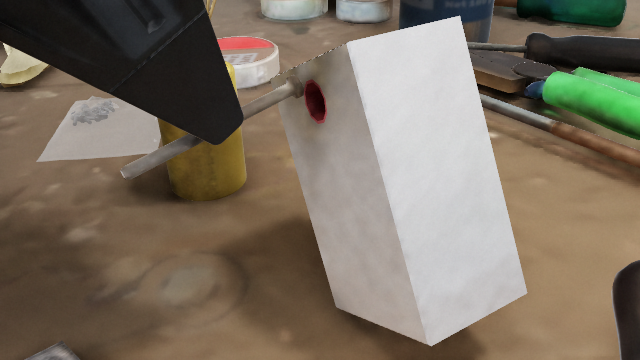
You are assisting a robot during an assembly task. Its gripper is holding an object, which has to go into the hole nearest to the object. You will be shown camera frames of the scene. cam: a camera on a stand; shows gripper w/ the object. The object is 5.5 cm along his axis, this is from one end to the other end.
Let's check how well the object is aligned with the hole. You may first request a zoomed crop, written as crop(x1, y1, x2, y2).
crop(230, 0, 370, 140)
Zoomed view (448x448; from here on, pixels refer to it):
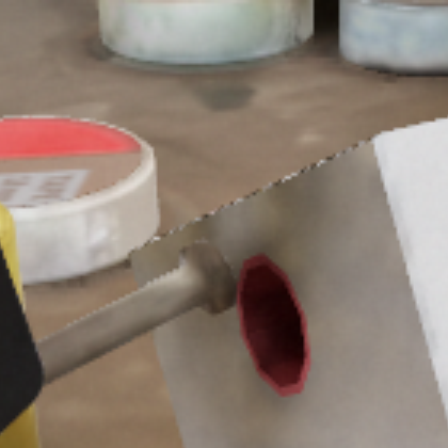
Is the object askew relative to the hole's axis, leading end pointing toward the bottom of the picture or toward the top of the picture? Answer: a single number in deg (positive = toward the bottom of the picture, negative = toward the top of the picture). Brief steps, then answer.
Leading end at (222, 270)
10 mm back along its center line: (131, 316)
If it were straight, that would be at (123, 296)
The difference has a component of 22.2 px toward the bottom of the picture
At about 11.52 px/mm, that's 22.2 / 11.52 = 1.9 mm
Its back end leans asin(1.9 / 10) = 11° that way, so its leading end points toward the top of the picture
Answer: -11
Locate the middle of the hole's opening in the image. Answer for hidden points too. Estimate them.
(272, 326)
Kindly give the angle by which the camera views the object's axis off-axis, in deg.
64°
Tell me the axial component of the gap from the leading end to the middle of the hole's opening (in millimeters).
3.0 mm
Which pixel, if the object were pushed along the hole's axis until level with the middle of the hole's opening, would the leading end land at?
(250, 262)
